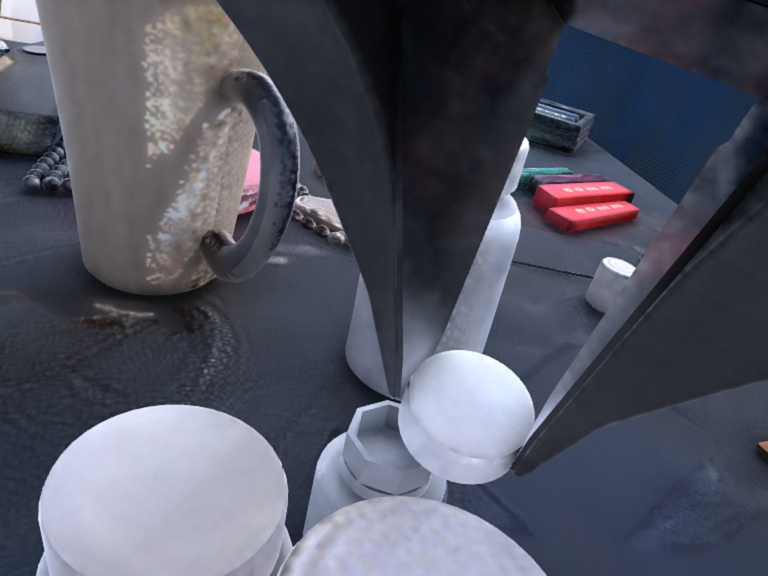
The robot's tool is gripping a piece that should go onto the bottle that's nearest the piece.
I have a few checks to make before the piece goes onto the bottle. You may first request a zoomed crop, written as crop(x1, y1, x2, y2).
crop(310, 226, 660, 576)
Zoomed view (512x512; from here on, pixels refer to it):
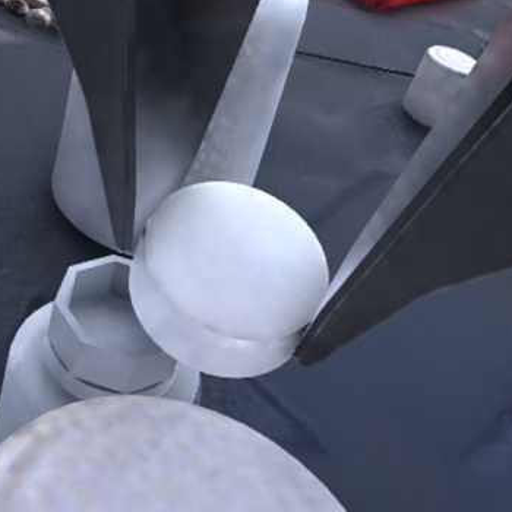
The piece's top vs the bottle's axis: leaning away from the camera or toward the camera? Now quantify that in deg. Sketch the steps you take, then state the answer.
Lower end at x=217, y=296
10 mm back along its center line: x=235, y=257
If it were straight, that would be at x=234, y=245
The difference has a component of 10.1 px toward the camera
At about 4.45 px/mm, that's 10.1 / 4.45 = 2.3 mm
Its top leans asin(2.3 / 10) = 13° that way, so its lower end points away from the camera
So: 13° toward
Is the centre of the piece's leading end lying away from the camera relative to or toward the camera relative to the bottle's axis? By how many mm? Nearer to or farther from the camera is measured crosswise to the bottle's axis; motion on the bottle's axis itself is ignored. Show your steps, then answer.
Lower end at x=217, y=296, bottle at x=124, y=303
Gap along the axis ≈ 8.2 mm
Pushed straight on, it lands at x=203, y=335
Its miss has a component of 4.6 px toward the camera
Scale that way ≈ 4.6 px/mm
Offset = 4.6 / 4.6 = 1.0 mm
So: 1.0 mm toward
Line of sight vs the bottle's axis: 47°
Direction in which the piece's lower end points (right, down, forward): [-0.17, 0.70, 0.69]
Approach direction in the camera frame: [-0.19, 0.84, 0.51]
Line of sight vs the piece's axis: 36°
